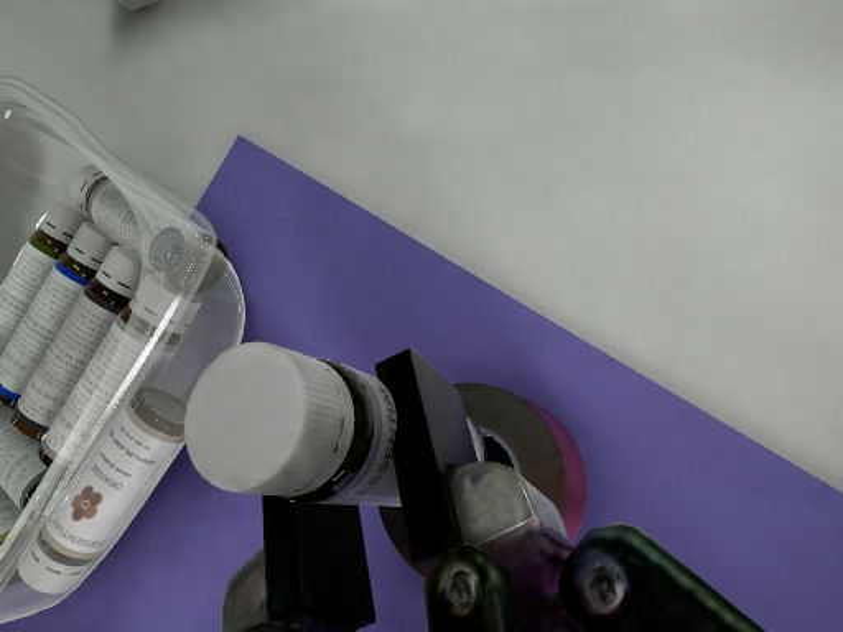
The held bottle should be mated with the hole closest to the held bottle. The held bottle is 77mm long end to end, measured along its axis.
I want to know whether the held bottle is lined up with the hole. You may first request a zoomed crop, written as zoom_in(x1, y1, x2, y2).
zoom_in(110, 162, 580, 632)
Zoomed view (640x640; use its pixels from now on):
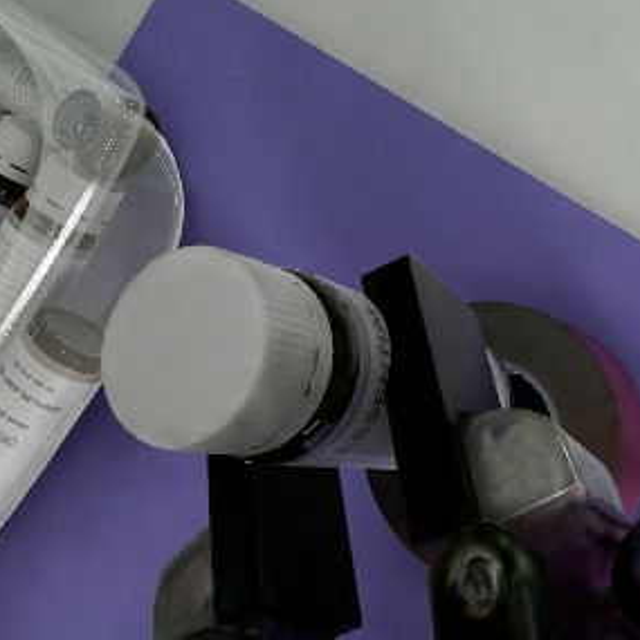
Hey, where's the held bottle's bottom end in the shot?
[454, 402]
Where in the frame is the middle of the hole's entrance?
[485, 439]
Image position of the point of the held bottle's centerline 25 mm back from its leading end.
[394, 389]
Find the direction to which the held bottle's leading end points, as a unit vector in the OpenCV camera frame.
[0.40, 0.27, 0.88]
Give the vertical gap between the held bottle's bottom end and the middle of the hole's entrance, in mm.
8.3
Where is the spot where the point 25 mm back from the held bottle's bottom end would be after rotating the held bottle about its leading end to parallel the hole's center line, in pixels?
[391, 399]
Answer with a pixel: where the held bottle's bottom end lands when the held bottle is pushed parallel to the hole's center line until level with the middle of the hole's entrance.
[471, 403]
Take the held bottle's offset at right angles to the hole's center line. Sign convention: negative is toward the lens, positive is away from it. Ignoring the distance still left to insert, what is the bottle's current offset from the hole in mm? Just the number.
2.7
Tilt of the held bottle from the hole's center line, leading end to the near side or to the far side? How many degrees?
1° to the far side
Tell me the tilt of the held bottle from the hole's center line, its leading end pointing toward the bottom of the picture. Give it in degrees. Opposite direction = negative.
3
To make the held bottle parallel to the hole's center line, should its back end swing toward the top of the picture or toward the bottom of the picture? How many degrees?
3° down
